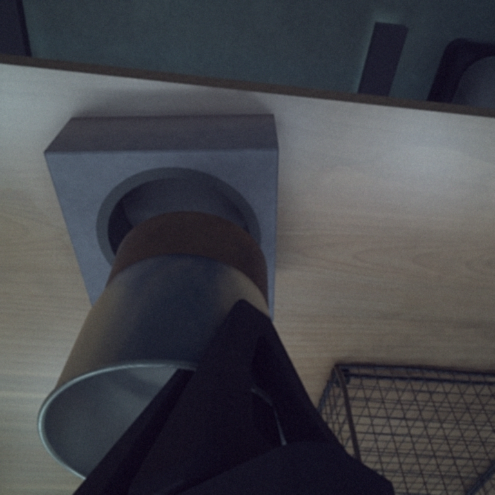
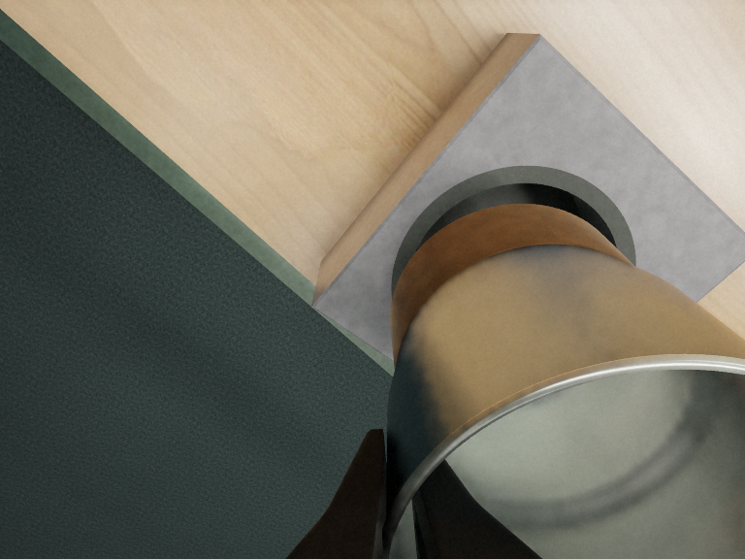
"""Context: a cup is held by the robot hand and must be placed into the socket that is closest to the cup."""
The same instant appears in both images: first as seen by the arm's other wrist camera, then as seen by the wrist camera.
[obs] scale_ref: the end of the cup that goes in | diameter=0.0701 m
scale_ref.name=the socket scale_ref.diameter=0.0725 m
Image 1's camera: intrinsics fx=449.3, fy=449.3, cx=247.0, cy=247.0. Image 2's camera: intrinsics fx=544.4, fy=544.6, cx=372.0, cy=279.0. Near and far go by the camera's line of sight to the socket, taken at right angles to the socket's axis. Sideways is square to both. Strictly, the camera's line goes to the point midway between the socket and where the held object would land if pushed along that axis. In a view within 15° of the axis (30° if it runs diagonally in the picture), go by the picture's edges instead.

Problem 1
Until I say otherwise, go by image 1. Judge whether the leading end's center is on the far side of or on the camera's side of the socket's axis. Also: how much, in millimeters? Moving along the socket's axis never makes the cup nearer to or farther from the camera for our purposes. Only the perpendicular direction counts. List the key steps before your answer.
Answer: Image 1: leading end at (192,273), socket at (179,240)
Image 2: leading end at (507,315), socket at (512,286)
Let g be the gap along the axis, d the offset away from image 1's camera, and s the offset to the right in image 1
s ≈ 8.6 mm
In image 1 it looks 13.7 mm out along the axis: 0.61 g + 0.79 d - 0.02 s = 13.7
In image 2 it looks -5.4 mm across the axis (right is positive): 0.99 d - 0.13 s = -5.4
Solving: g = 28.3 mm, d = -4.3 mm
So: 4.3 mm to the camera's side
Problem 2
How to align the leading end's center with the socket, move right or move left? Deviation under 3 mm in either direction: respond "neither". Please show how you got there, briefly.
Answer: Leading end at (192,273), socket at (179,240)
Gap along the axis ≈ 28.6 mm
Pushed straight in, it lands at (197,236)
Its miss has a component of 17.0 px right
Scale that way ≈ 1.97 px/mm
Offset = 17.0 / 1.97 = 8.6 mm
So: left
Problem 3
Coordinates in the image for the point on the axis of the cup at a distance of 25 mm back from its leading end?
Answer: (186,312)
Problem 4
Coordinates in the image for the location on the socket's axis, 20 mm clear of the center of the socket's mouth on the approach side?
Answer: (174,265)
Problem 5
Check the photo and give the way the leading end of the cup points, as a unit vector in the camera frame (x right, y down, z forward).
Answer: [0.00, -0.60, 0.80]
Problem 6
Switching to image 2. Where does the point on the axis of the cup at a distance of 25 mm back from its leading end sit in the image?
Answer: (530,364)
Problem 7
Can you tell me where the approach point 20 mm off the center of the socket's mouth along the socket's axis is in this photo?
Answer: (527,314)
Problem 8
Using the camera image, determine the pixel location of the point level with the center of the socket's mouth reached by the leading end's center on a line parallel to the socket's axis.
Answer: (488,275)
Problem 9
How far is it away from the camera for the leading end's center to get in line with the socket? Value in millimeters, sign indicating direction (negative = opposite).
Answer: +7.8
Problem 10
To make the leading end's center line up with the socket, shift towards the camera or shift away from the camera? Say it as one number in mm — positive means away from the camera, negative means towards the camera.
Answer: +7.8
